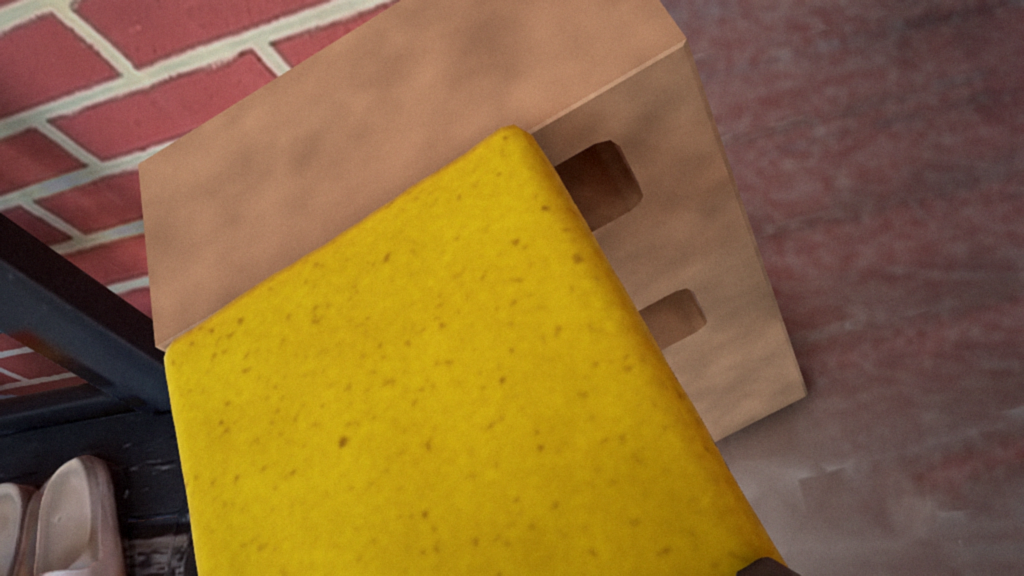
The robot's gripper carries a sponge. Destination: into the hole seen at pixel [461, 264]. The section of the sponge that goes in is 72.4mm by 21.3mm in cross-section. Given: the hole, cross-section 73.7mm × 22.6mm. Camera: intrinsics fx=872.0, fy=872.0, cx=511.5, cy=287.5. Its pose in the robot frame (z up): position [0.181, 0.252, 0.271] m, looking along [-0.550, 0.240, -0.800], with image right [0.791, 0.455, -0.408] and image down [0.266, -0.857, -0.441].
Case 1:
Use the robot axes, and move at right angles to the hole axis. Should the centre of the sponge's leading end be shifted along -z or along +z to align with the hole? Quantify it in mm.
21 mm -z
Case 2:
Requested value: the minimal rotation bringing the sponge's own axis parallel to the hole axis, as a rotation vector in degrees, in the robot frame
[0, 0, -3]
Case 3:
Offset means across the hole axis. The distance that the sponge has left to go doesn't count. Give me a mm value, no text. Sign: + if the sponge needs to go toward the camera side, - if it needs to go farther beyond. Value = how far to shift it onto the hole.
-17
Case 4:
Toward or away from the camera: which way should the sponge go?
Away from the camera
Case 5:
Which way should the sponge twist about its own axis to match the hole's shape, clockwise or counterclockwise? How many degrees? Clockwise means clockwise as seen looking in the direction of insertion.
1° clockwise
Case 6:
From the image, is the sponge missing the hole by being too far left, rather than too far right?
Yes
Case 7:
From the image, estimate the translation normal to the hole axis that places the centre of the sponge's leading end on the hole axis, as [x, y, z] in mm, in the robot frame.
[6.9, 8.1, -21.1]
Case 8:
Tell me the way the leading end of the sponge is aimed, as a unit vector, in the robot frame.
[-0.80, 0.60, 0.01]
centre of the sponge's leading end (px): (361, 258)
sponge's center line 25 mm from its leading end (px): (403, 373)
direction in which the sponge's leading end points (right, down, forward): [-0.36, -0.73, 0.58]
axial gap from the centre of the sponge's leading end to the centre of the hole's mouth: 5 mm
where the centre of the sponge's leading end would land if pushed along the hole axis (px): (355, 238)
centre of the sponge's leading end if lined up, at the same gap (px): (468, 283)
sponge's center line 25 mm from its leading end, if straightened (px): (395, 377)
